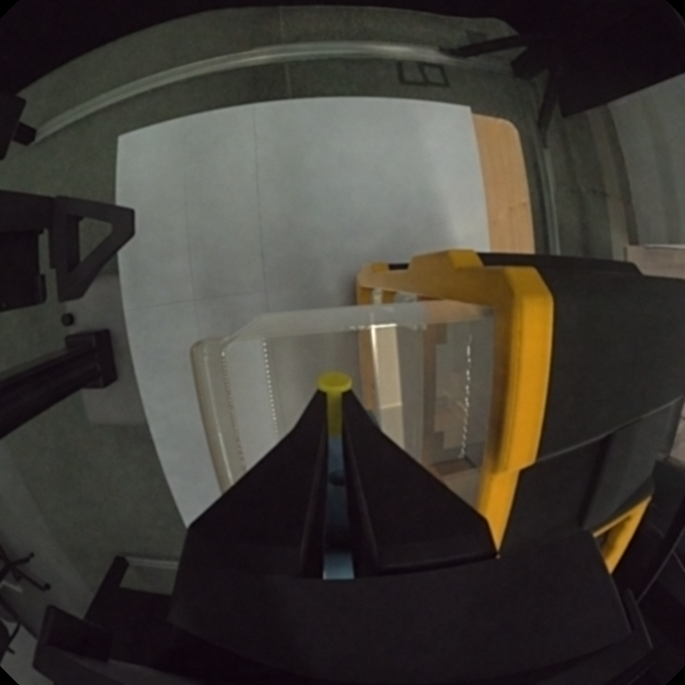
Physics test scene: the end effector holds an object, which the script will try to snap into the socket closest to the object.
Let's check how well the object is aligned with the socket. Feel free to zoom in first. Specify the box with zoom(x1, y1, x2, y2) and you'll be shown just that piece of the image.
zoom(230, 370, 400, 540)
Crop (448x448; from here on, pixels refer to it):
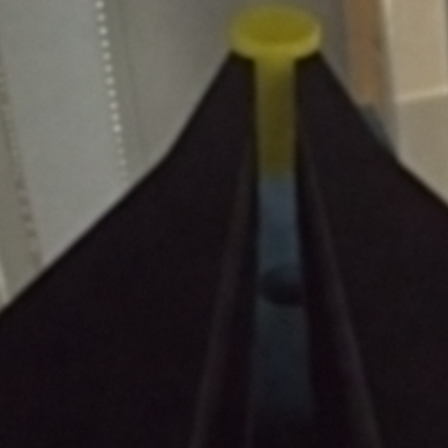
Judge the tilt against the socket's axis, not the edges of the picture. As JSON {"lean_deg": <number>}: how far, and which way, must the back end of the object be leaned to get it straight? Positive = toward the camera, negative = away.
{"lean_deg": -10}
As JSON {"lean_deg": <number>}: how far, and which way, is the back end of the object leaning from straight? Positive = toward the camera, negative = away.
{"lean_deg": 10}
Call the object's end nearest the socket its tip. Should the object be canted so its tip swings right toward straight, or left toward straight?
Right
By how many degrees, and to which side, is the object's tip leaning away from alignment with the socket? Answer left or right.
4 degrees, left
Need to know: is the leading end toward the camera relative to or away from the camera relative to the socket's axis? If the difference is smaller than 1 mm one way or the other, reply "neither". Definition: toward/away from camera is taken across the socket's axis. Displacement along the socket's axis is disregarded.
toward
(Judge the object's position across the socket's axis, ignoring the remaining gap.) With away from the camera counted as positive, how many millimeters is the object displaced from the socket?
-1.4 mm
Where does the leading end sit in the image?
(271, 170)
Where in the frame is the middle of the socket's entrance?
(293, 284)
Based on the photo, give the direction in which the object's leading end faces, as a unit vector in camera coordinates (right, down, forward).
[-0.03, 0.93, 0.37]
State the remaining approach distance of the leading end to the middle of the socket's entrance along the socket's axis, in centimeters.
2.14 cm
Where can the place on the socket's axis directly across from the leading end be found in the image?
(287, 165)
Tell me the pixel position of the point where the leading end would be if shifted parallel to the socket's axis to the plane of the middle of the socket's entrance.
(278, 290)
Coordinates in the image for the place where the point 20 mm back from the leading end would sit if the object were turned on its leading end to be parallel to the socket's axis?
(263, 40)
